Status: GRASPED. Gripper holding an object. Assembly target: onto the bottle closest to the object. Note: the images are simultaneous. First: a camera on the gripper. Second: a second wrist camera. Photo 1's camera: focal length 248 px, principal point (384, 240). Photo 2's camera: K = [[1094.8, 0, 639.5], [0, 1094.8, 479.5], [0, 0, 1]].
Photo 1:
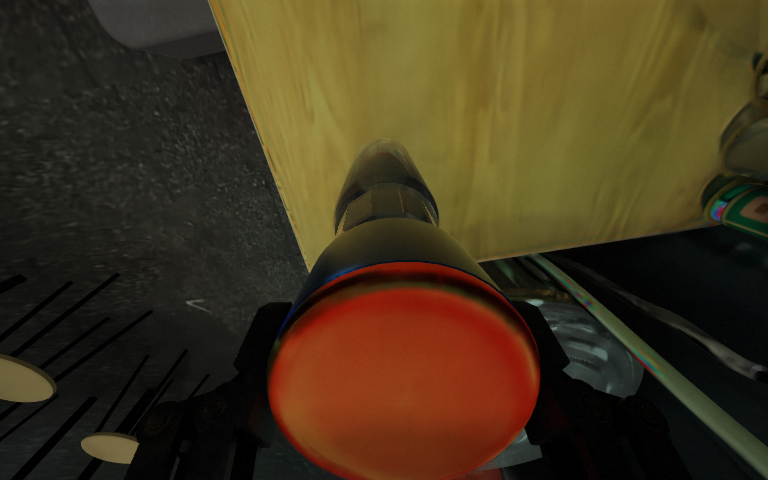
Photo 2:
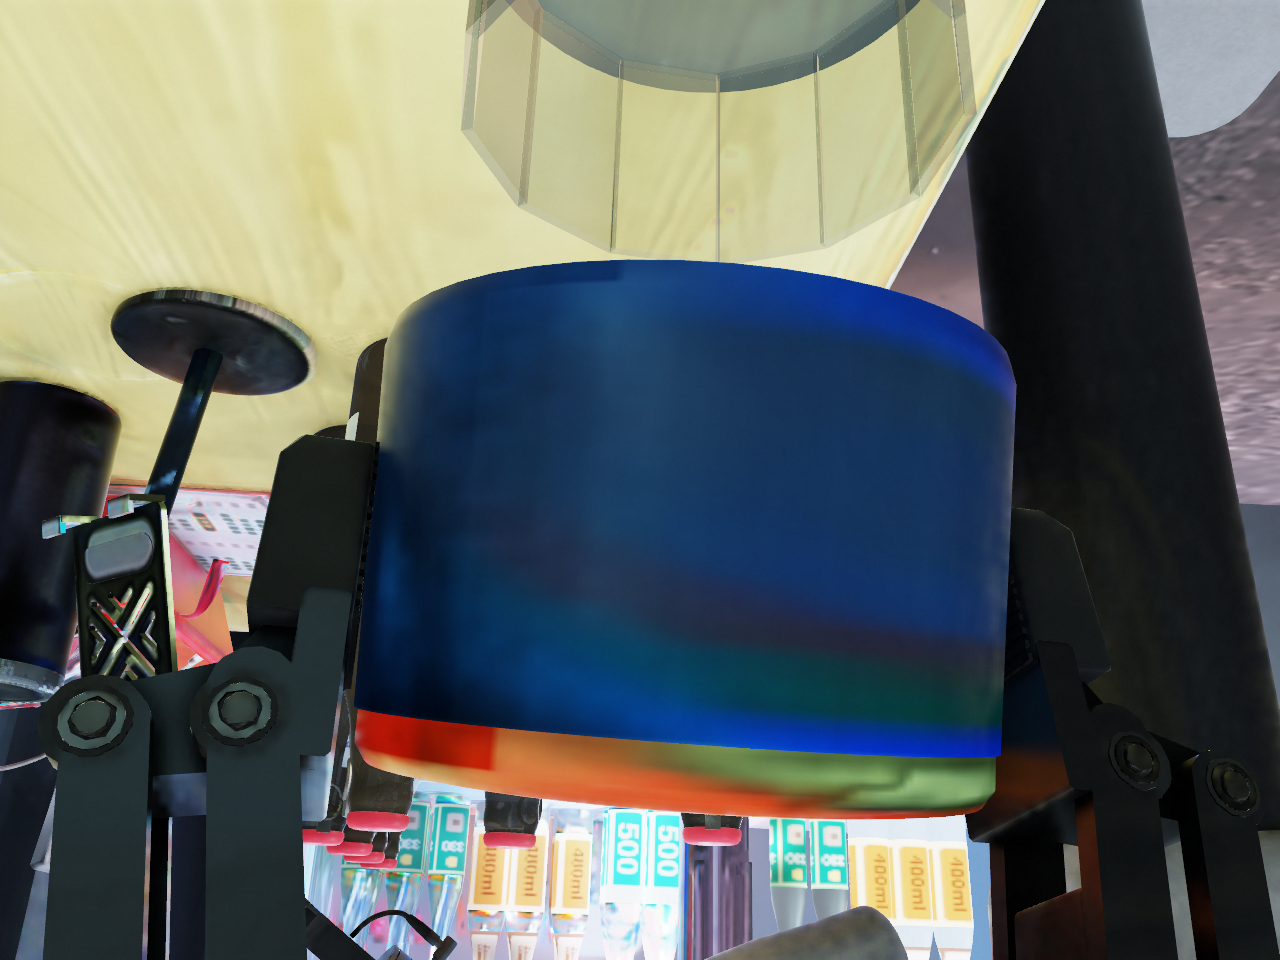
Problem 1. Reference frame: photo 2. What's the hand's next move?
Swing the object's rear end 3 deg right and 12 deg toward the camera, pivoting on its leading end. Shift the object 1.7 mm right and 4.3 mm toward the camera. Then push it straight on.
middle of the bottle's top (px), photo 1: (389, 264)
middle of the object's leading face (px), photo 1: (393, 299)
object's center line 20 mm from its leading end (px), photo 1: (397, 335)
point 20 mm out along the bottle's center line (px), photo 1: (391, 292)
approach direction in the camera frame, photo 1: [-0.03, -0.50, 0.87]
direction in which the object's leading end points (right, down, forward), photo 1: [-0.02, -0.30, 0.95]
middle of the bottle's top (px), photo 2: (714, 123)
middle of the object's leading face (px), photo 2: (695, 374)
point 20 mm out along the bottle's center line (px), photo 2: (713, 277)
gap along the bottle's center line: 29.1 mm
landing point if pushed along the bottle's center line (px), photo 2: (698, 148)
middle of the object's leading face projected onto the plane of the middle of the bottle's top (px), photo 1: (390, 256)
